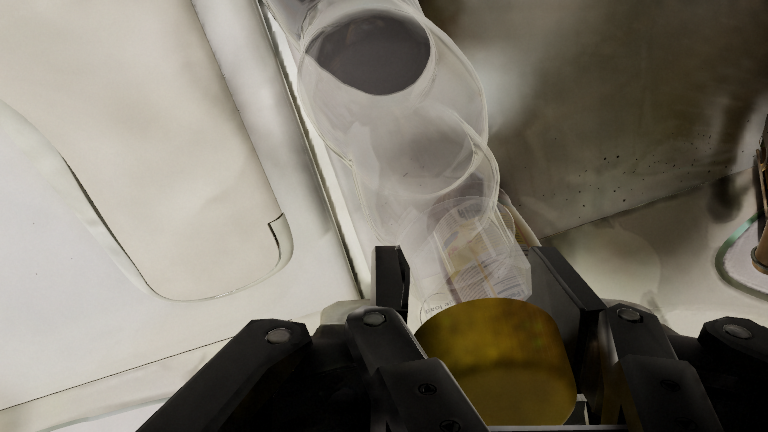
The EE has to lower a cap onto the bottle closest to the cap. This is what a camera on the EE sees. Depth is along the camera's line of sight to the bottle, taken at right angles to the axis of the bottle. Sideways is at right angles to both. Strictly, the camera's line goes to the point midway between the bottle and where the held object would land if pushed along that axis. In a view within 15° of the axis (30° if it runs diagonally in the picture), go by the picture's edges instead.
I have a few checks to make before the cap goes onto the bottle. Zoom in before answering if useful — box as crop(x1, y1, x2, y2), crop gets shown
crop(340, 142, 630, 432)
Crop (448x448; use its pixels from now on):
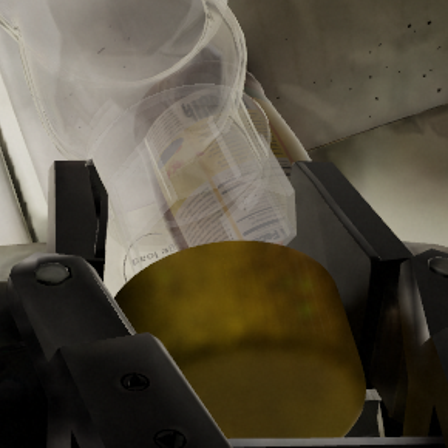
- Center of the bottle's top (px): (214, 240)
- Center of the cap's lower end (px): (221, 318)
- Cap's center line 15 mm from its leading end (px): (239, 406)
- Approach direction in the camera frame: [-0.24, -0.66, 0.72]
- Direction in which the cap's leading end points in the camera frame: [-0.05, -0.64, 0.77]
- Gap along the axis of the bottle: 14.0 mm
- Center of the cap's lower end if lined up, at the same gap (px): (247, 310)
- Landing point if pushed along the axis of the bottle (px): (190, 247)

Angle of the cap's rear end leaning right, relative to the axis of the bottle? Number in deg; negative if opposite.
-9

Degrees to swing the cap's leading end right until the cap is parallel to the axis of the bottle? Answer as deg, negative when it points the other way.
-9

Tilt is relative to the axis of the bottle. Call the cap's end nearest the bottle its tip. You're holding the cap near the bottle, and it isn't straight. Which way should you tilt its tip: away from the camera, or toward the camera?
toward

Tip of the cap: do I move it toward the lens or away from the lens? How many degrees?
Toward the lens, 6°
